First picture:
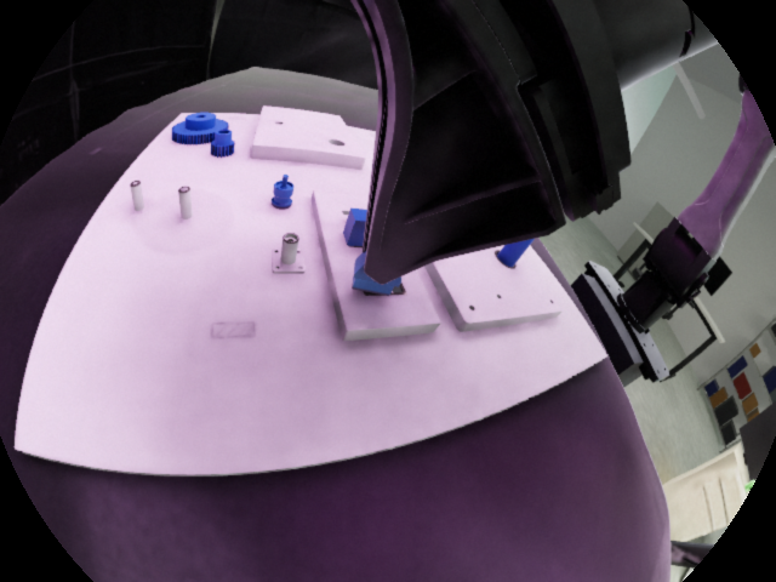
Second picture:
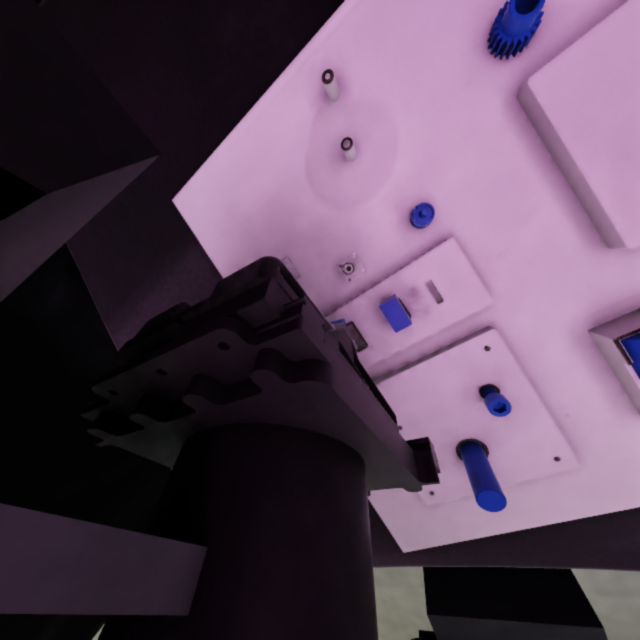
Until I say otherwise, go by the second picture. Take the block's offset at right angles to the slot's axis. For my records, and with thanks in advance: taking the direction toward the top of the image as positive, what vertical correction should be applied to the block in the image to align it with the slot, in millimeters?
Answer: -5.3 mm
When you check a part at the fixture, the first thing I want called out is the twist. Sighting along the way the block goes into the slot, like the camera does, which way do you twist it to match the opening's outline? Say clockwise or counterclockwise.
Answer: counterclockwise
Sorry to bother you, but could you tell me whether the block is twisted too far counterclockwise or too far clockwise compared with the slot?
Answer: Clockwise
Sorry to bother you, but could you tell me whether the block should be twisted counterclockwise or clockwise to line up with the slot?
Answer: Counterclockwise
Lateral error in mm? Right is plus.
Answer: -7.6 mm
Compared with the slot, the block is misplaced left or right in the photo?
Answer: Left
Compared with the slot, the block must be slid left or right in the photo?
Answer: Right
